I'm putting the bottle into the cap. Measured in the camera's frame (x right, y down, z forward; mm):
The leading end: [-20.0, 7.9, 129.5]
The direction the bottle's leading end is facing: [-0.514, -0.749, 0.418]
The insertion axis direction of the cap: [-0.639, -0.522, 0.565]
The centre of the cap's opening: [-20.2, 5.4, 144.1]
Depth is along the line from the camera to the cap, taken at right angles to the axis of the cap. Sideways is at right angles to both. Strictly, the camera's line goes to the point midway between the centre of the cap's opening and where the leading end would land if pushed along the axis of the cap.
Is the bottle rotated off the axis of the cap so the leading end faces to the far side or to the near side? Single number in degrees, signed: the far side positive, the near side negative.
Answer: -11
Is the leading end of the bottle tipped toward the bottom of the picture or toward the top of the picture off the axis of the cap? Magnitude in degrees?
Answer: up, 13°
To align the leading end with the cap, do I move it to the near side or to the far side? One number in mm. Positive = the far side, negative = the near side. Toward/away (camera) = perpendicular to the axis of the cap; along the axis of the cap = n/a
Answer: +10.6
